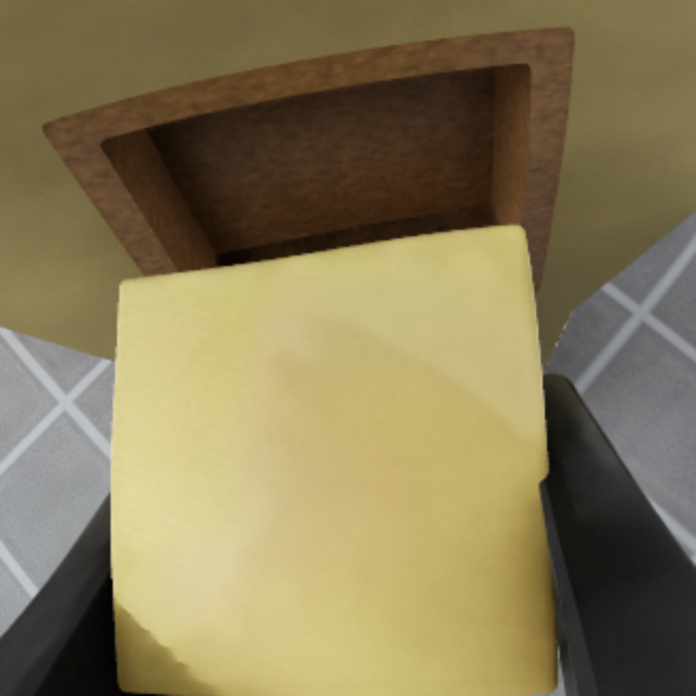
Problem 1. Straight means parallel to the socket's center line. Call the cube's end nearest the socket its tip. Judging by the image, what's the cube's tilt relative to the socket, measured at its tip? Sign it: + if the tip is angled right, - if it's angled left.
6°
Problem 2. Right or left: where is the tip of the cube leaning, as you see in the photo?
right
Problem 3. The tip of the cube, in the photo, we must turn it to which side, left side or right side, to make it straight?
left
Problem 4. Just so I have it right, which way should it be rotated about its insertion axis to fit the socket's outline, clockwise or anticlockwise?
Clockwise
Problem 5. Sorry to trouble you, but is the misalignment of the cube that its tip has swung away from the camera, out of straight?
No
